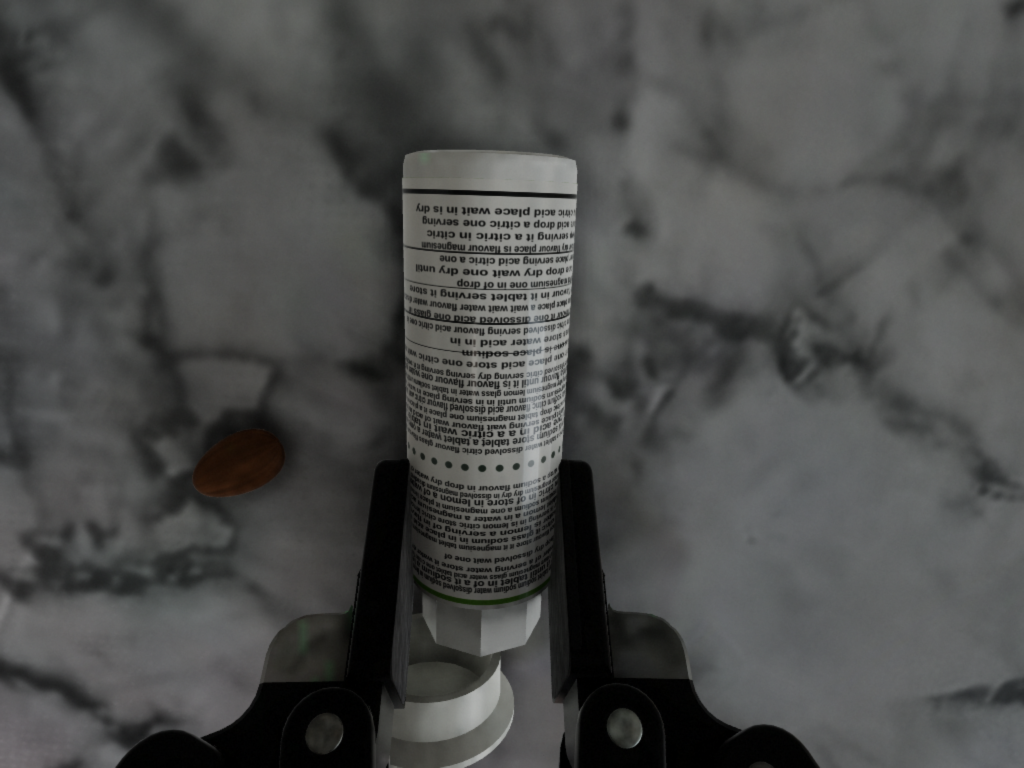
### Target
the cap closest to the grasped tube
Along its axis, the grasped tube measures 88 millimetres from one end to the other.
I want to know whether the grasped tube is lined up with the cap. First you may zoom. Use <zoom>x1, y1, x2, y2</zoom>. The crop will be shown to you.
<zoom>70, 158, 680, 768</zoom>
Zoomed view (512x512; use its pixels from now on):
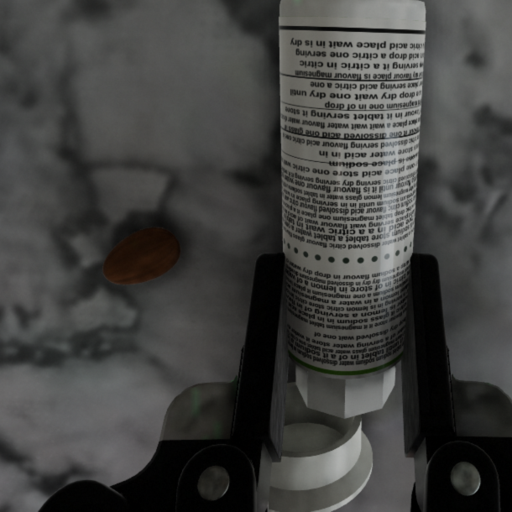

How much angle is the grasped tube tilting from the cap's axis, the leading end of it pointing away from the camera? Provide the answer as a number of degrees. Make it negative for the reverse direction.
3.2

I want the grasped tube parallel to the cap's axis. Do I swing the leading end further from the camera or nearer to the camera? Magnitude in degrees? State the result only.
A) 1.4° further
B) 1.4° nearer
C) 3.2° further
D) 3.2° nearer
D

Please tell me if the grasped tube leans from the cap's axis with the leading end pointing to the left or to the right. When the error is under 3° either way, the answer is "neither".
neither
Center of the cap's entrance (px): (302, 415)
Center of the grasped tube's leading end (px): (345, 384)
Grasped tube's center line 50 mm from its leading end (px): (349, 186)
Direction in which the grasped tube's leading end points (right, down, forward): [-0.03, 0.96, 0.28]
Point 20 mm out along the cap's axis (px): (303, 340)

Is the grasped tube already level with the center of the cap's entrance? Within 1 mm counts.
No
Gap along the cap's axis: 8.1 mm
